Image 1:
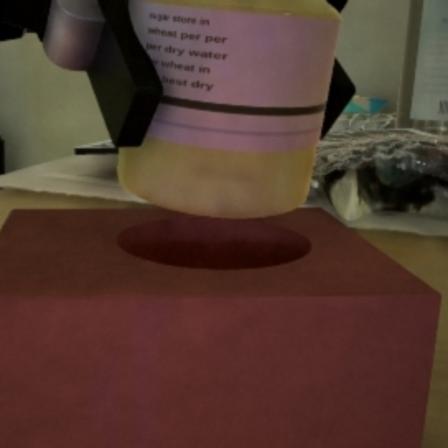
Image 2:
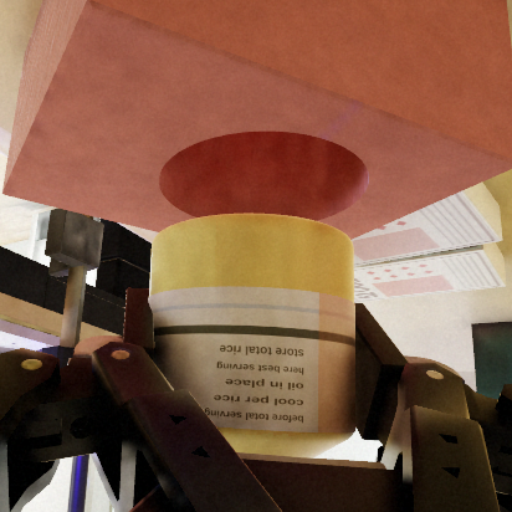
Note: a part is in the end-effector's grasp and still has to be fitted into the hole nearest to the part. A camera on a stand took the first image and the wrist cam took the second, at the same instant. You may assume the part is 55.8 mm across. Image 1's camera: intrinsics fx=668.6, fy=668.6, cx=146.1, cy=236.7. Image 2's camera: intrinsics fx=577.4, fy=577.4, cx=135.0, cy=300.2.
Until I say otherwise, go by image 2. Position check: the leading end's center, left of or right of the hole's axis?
Left
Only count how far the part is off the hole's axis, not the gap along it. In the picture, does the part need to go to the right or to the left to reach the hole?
It needs to go to the right.
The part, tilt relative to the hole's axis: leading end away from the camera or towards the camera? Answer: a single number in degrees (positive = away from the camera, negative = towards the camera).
-7
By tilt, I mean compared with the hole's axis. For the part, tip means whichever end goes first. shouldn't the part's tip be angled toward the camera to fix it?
no
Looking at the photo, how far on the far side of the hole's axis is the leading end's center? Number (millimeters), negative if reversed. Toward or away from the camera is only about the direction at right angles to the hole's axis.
1
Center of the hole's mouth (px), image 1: [212, 239]
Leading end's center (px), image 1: [210, 191]
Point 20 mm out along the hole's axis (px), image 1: [215, 174]
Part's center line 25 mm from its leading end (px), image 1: [221, 105]
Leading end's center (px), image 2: [249, 238]
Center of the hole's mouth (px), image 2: [260, 187]
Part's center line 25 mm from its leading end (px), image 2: [247, 327]
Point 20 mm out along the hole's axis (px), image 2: [258, 253]
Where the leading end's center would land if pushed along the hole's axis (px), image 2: [251, 189]
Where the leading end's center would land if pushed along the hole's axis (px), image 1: [208, 241]
